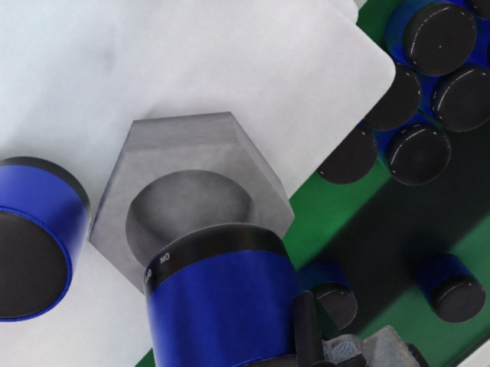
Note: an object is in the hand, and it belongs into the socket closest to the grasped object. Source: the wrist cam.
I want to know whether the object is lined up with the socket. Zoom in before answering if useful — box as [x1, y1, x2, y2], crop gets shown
[10, 67, 310, 367]
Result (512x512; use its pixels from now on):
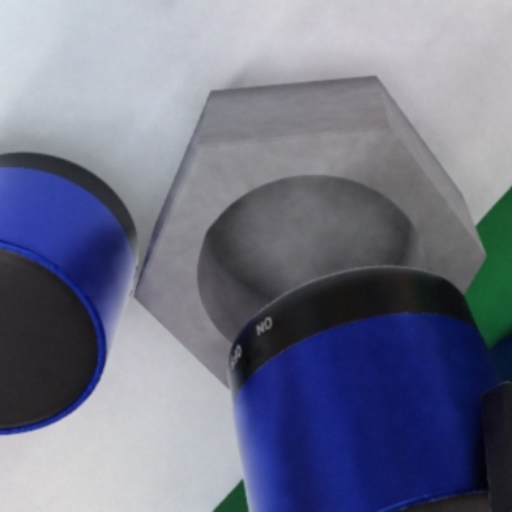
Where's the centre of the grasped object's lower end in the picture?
[346, 329]
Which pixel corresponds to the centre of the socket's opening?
[312, 277]
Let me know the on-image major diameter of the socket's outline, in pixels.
229
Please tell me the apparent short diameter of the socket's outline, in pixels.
193
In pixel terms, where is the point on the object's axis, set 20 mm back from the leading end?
[367, 404]
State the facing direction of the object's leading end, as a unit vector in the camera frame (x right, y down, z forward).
[-0.28, -0.75, 0.60]
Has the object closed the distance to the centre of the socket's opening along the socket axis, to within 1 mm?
No
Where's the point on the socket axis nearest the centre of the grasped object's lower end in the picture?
[314, 334]
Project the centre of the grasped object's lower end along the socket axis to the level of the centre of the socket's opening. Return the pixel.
[341, 273]
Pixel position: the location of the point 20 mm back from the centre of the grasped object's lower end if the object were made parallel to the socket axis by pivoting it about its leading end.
[351, 383]
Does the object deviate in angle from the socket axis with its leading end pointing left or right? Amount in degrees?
10 degrees left
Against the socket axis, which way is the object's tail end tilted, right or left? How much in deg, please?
10 degrees right
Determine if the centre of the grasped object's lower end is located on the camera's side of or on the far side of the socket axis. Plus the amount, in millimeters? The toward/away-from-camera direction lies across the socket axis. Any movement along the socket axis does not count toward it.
0.7 mm to the camera's side
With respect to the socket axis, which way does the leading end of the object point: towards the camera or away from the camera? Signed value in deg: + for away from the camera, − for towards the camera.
-24
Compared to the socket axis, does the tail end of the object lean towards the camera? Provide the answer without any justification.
No
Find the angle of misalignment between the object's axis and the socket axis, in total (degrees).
26
